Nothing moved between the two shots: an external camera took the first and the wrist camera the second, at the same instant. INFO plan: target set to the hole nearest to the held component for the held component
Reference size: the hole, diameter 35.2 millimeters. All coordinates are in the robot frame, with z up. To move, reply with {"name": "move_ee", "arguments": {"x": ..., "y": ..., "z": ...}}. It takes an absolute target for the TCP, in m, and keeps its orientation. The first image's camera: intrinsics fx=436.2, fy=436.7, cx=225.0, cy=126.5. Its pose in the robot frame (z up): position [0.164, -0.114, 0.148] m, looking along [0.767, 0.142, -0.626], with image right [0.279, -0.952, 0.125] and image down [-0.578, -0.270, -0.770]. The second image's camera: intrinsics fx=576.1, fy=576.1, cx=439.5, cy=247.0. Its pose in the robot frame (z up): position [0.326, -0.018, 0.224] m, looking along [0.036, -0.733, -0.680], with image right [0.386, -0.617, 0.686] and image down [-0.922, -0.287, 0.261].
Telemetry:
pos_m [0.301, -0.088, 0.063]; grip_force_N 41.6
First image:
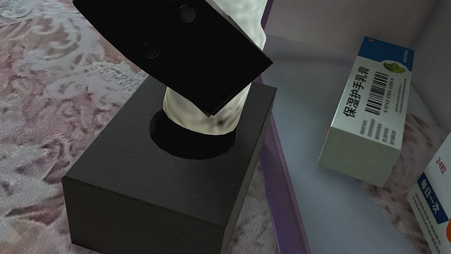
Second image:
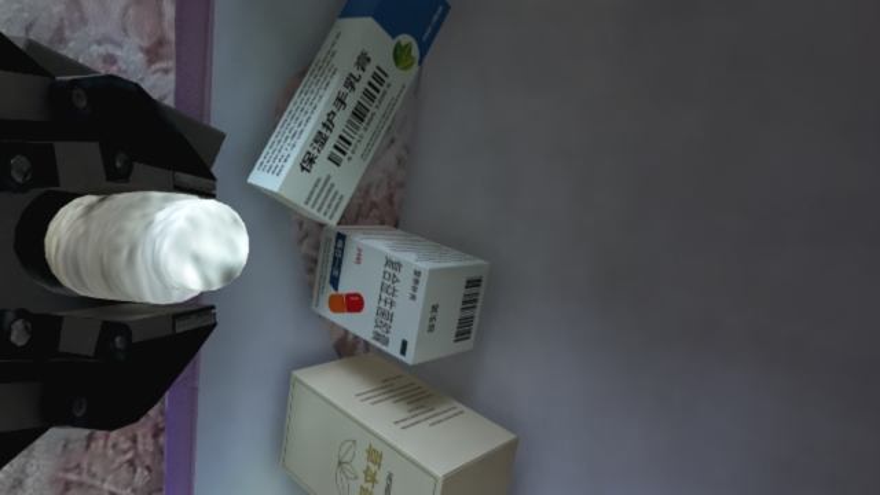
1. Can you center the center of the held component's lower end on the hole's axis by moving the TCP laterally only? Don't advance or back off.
{"name": "move_ee", "arguments": {"x": 0.301, "y": -0.086, "z": 0.063}}
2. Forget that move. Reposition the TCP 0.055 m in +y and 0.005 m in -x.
{"name": "move_ee", "arguments": {"x": 0.296, "y": -0.033, "z": 0.063}}
